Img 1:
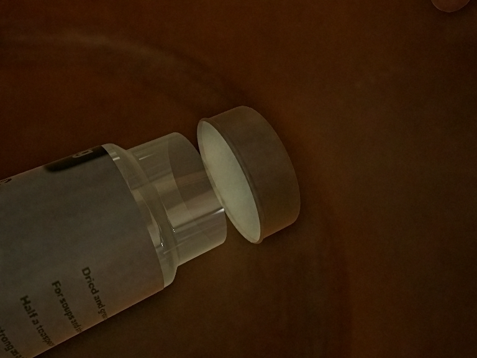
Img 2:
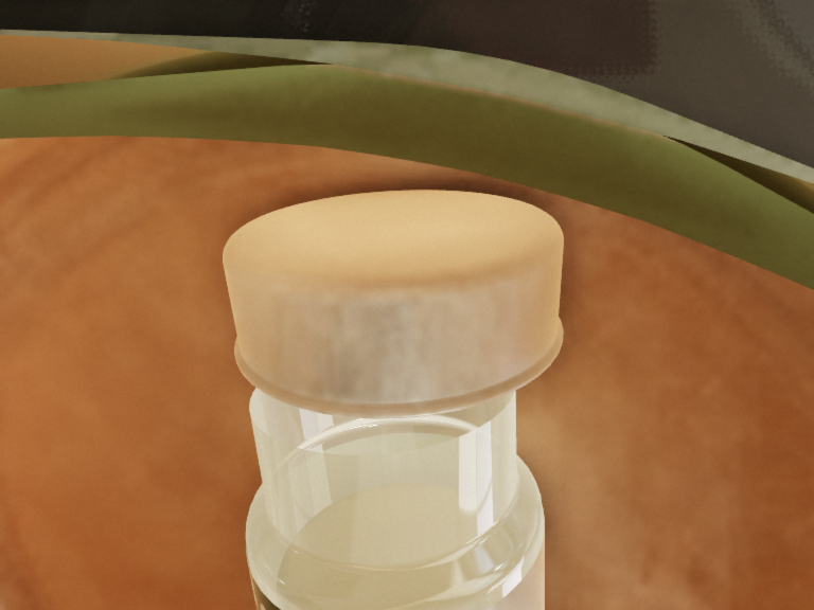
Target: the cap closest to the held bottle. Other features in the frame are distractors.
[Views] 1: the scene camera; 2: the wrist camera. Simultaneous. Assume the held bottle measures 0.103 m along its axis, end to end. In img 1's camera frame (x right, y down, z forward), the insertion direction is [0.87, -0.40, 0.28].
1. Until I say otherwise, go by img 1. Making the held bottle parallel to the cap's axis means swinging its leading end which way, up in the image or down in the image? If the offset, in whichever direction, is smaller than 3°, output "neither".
neither
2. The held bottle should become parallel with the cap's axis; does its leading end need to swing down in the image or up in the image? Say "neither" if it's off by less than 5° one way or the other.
neither
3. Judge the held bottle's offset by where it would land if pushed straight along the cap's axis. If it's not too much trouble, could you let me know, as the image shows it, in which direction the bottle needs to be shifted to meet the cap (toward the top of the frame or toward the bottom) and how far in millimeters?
Toward the bottom of the frame, 2 mm
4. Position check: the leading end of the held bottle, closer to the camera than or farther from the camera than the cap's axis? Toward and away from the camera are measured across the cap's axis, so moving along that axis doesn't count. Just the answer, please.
Farther
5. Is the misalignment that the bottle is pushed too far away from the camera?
Yes
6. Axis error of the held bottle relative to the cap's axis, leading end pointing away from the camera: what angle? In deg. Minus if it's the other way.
6.5
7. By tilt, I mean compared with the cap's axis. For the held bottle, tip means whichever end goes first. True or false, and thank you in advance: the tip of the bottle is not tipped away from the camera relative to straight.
False
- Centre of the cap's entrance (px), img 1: [227, 182]
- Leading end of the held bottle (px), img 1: [195, 189]
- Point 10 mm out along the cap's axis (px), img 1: [197, 196]
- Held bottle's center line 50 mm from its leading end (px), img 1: [20, 265]
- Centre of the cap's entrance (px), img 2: [398, 325]
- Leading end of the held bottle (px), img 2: [383, 381]
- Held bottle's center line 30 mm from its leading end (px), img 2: [399, 557]
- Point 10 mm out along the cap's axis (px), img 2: [402, 391]
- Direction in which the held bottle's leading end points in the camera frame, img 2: [-0.07, -0.95, -0.30]
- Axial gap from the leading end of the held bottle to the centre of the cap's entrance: 9 mm
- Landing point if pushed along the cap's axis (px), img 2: [378, 321]
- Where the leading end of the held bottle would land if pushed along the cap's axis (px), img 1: [222, 177]
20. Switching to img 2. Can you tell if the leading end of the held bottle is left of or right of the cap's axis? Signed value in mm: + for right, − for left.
-3
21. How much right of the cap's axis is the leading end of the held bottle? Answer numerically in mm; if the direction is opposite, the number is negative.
-3
